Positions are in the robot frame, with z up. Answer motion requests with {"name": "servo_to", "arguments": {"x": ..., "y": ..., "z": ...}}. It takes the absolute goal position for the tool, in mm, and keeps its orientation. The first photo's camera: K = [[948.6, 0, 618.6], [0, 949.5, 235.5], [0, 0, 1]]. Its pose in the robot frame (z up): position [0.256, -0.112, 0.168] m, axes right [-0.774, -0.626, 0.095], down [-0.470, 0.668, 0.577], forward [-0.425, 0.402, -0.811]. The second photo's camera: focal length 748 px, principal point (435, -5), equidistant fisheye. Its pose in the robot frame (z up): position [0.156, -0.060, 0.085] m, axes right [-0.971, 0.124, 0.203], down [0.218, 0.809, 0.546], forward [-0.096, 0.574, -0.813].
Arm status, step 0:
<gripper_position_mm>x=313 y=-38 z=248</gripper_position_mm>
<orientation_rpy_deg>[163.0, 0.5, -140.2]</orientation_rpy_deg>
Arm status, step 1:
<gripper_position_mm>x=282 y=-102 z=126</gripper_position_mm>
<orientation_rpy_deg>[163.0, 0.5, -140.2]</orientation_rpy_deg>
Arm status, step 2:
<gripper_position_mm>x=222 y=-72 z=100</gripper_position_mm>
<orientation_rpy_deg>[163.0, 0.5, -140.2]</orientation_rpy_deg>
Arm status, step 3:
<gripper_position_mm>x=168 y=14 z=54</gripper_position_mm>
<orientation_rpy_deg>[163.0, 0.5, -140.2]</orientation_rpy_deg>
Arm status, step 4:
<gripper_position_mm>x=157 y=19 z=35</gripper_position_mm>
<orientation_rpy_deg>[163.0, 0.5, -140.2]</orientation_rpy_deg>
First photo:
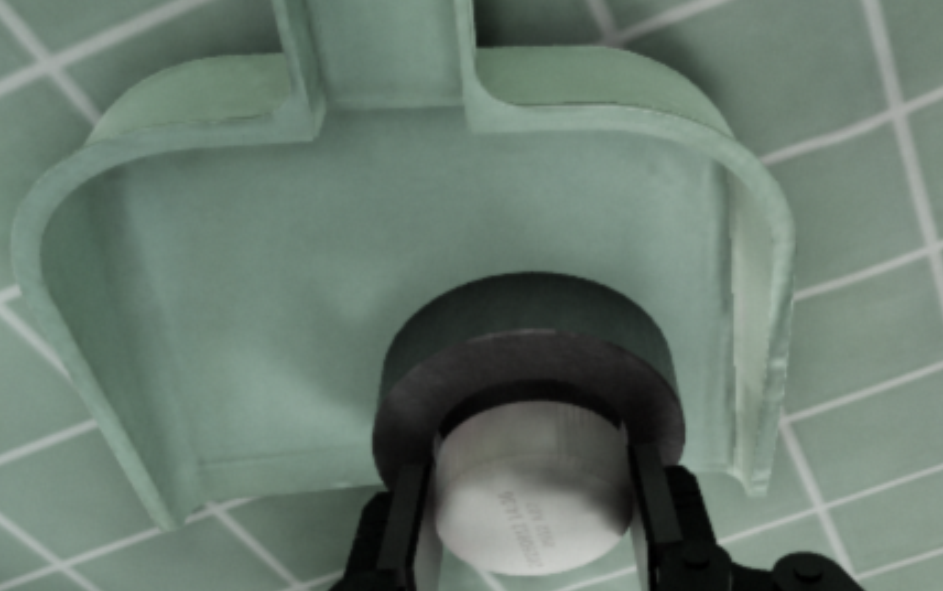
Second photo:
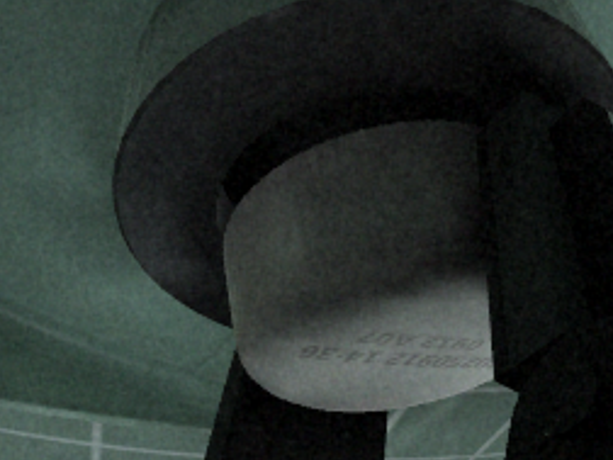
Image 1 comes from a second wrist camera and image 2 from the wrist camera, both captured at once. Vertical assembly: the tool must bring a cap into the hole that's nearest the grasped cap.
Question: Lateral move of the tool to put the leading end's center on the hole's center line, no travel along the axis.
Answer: {"name": "servo_to", "arguments": {"x": 157, "y": 19, "z": 35}}
